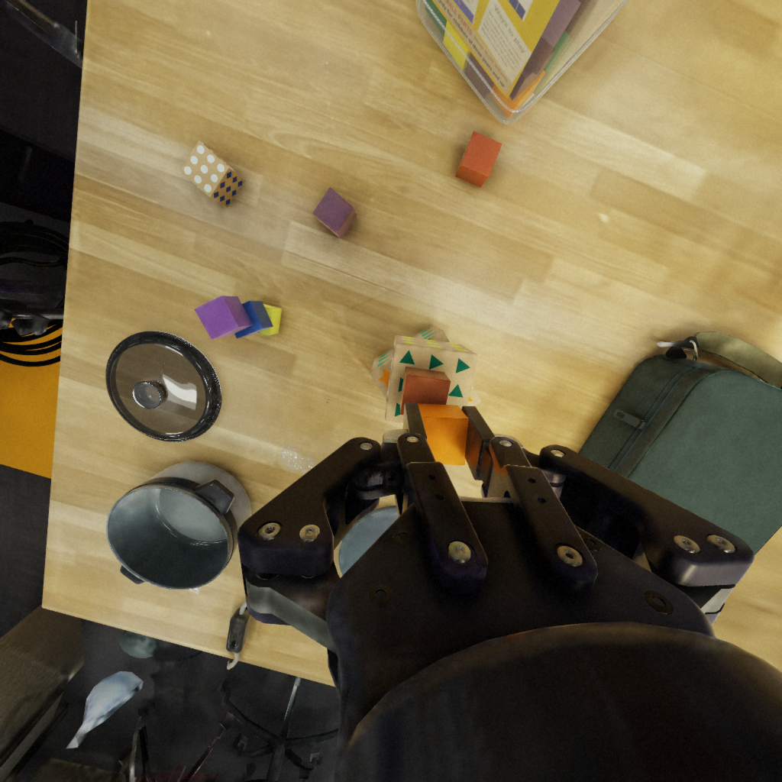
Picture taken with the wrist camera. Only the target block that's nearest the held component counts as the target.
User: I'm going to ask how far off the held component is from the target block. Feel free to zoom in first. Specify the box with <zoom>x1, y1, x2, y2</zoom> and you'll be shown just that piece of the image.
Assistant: <zoom>360, 340, 510, 490</zoom>
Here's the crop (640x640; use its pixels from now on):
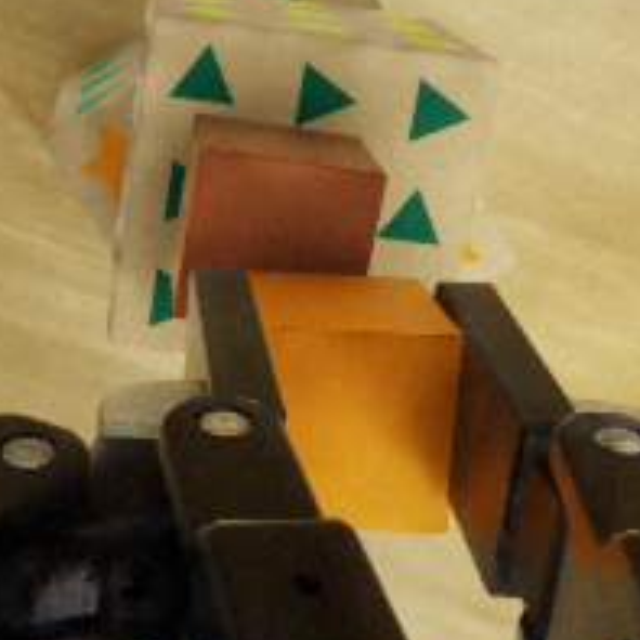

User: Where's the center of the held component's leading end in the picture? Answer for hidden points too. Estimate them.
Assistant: (319, 362)

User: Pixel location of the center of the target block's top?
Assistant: (278, 248)

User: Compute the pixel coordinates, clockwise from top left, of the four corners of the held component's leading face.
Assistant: (233, 269), (420, 277), (402, 452), (220, 445)

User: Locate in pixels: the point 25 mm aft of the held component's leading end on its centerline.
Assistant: (352, 432)

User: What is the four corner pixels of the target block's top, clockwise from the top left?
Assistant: (200, 146), (390, 174), (354, 346), (171, 319)

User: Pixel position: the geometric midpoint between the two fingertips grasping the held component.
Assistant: (335, 343)

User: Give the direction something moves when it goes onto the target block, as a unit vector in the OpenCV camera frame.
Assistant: [0.01, -0.27, 0.96]

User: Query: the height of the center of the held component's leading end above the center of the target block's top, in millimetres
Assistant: 3.4 mm

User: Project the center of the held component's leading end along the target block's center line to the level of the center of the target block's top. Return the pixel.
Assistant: (316, 353)

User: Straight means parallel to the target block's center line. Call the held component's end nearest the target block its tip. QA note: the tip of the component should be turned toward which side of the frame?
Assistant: Right

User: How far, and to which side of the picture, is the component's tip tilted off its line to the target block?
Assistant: 3° to the left

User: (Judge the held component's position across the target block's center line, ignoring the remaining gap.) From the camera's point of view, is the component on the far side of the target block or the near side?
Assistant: The far side

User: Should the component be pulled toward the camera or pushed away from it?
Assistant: pulled

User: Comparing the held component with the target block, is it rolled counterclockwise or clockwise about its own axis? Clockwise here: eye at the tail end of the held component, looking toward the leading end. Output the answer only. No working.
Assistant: Counterclockwise

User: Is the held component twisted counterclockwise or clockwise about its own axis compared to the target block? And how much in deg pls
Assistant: Counterclockwise, 6°

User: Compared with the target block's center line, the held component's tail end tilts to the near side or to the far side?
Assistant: Near side

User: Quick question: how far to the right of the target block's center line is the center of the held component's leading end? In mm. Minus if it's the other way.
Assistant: 0.5
